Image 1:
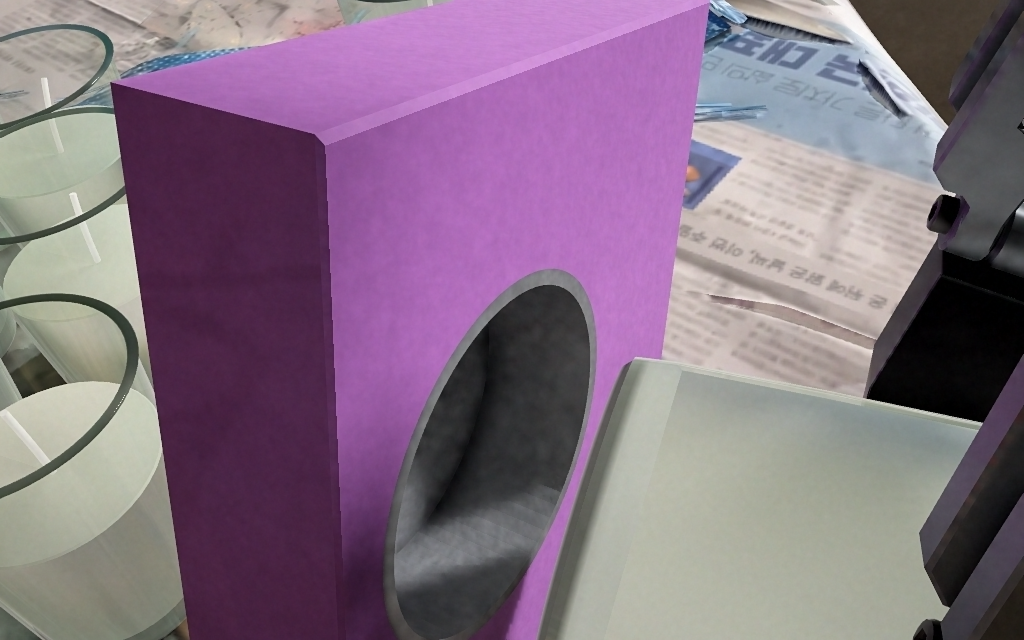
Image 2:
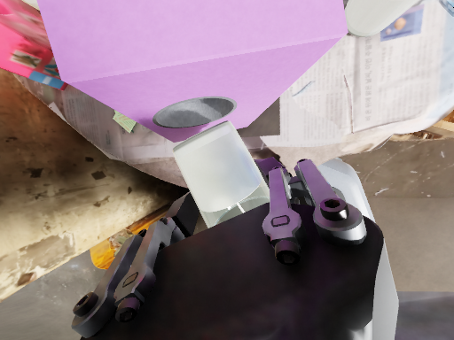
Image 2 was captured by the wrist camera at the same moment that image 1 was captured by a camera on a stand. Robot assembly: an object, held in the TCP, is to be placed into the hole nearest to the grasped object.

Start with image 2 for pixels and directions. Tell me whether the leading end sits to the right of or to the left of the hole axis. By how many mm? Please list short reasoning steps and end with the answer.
Leading end at (200, 134), hole at (196, 115)
Gap along the axis ≈ 14.6 mm
Pushed straight in, it lands at (196, 117)
Its miss has a component of 0.9 px to the left
Scale that way ≈ 1.25 px/mm
Offset = 0.9 / 1.25 = 0.7 mm
Answer: Left, 0.7 mm

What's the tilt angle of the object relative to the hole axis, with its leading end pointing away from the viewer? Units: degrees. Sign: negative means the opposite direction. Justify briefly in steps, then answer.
If it were straight, the object would be seen about 80° from end-on
It's seen about 86° from end-on
Its tail end leans 86 - 80 = 6° away from the viewer, so its leading end points toward the viewer
Answer: -6

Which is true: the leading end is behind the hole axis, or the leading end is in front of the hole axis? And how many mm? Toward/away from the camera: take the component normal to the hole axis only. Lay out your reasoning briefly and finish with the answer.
Image 2: leading end at (200, 134), hole at (196, 115)
Image 1: leading end at (581, 514), hole at (505, 462)
Let g be the gap along the axis, d the offset away from image 2's camera, and s the offset to the right in image 2
s ≈ -0.7 mm
In image 2 it looks 15.0 mm out along the axis: 0.96 g + 0.29 d = 15.0
In image 1 it looks 3.2 mm across the axis (down is positive): 0.77 d - 0.64 s = 3.2
Solving: g = 14.5 mm, d = 3.6 mm
Answer: Behind, 3.6 mm

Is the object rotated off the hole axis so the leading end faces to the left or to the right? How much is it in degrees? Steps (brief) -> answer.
Leading end at (200, 134)
50 mm back along its center line: (227, 186)
If it were straight, that would be at (215, 192)
The difference has a component of 14.0 px to the right
At about 1.15 px/mm, that's 14.0 / 1.15 = 12.2 mm
Its tail end leans asin(12.2 / 50) = 14° that way, so its leading end points to the left
Answer: Left, 14 degrees
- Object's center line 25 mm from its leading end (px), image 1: (737, 565)
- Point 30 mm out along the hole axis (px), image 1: (676, 530)
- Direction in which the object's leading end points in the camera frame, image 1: [-0.94, -0.27, 0.18]
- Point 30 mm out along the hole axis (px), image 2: (206, 152)
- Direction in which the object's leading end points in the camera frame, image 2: [-0.45, -0.87, -0.21]
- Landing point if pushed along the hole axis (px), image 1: (502, 482)
